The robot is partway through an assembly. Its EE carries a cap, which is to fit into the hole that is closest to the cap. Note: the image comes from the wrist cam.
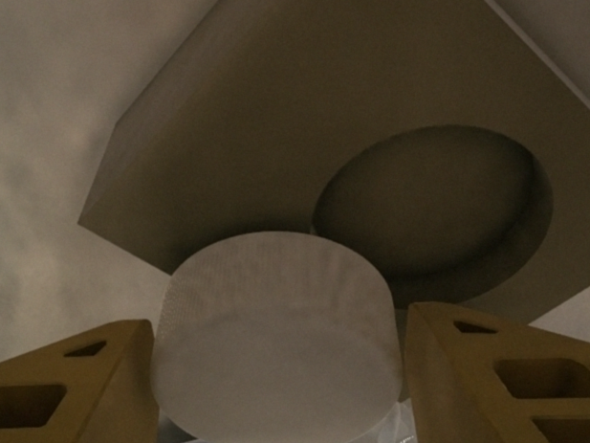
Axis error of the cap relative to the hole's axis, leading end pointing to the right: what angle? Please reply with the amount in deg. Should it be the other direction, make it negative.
2

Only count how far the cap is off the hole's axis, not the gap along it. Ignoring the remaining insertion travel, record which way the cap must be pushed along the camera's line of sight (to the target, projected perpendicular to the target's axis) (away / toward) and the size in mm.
Toward, 8.2 mm

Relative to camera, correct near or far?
Near
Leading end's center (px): (277, 315)
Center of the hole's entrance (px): (430, 227)
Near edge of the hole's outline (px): (425, 126)
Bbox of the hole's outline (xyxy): [310, 125, 552, 309]
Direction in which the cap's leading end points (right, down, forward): [0.00, -0.60, 0.80]
